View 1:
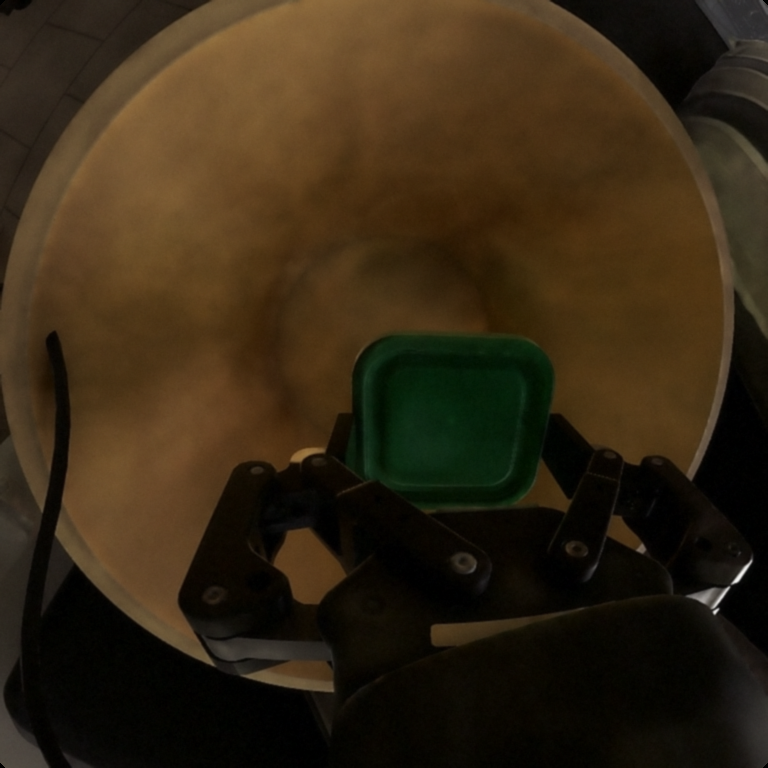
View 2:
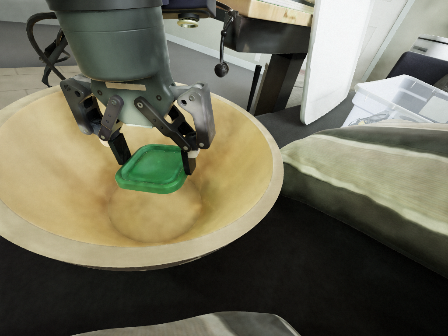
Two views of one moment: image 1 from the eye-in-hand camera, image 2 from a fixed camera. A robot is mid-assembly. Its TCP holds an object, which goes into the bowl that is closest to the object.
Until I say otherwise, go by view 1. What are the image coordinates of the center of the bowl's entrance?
[432, 389]
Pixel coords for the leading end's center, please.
[450, 424]
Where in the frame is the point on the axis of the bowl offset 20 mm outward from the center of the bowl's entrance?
[446, 405]
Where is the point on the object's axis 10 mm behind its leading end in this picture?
[453, 434]
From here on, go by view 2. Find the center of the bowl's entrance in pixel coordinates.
[159, 167]
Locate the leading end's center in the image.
[158, 168]
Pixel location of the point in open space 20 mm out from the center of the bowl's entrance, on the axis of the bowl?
[158, 156]
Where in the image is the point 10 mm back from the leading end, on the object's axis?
[156, 162]
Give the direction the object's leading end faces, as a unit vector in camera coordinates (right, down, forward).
[0.05, 0.76, 0.64]
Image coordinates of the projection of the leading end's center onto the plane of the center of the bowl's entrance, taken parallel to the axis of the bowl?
[159, 174]
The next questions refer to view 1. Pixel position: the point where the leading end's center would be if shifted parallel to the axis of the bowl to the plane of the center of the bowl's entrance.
[442, 415]
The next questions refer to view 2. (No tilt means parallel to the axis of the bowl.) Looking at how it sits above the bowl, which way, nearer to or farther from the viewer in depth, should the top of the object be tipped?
Toward the viewer
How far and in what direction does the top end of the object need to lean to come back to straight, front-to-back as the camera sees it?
4° toward the camera
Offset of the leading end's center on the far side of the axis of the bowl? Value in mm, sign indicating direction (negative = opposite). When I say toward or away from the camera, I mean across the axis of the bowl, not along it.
-14
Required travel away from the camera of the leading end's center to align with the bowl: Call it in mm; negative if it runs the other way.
14
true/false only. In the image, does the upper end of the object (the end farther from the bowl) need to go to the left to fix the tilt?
false
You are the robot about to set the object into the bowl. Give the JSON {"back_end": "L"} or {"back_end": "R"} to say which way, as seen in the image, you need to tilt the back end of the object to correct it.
{"back_end": "R"}
